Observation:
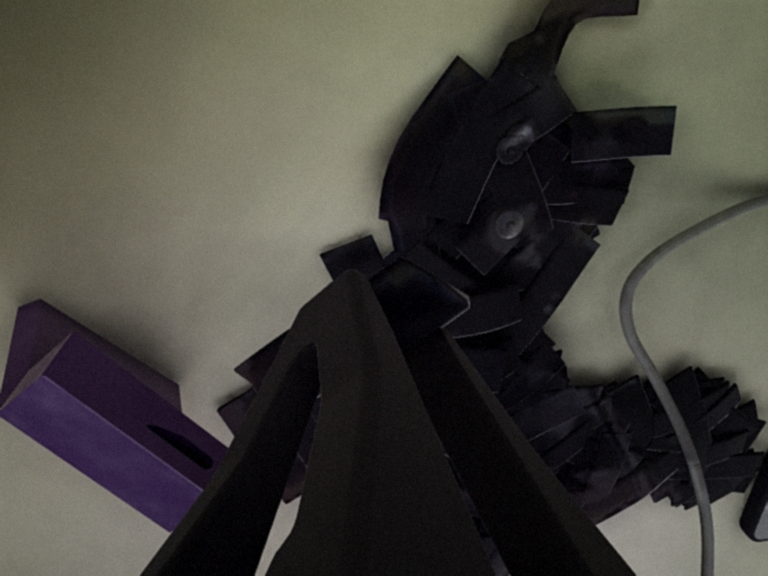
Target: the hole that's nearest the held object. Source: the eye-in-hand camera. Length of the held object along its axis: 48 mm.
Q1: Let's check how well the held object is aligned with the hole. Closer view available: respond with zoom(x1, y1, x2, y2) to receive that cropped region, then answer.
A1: zoom(90, 110, 550, 570)
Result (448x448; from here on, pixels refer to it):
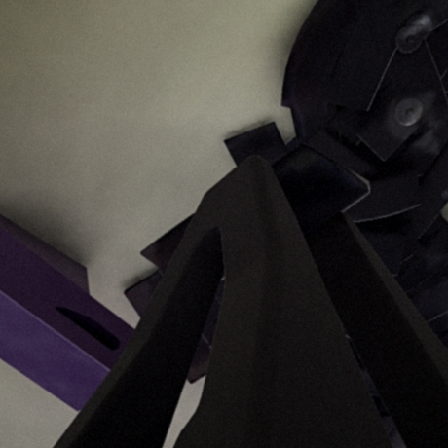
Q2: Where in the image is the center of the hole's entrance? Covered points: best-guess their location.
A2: x=88, y=324
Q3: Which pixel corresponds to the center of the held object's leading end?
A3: x=169, y=273
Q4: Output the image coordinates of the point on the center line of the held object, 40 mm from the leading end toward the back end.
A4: x=311, y=189
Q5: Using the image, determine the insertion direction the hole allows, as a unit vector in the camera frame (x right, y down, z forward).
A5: [-0.71, 0.48, 0.51]
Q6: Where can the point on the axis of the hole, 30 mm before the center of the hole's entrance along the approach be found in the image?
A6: x=173, y=269
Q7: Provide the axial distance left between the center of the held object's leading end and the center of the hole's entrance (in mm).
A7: 31.0 mm
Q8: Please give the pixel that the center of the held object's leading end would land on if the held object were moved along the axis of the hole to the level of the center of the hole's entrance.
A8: x=80, y=331
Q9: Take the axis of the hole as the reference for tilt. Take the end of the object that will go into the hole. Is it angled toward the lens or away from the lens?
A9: Away from the lens
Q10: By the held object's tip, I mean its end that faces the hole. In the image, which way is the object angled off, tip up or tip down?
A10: Tip up
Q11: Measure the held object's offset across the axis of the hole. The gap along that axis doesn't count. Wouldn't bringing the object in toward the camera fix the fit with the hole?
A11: No
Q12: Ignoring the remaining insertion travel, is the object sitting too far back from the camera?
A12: No.
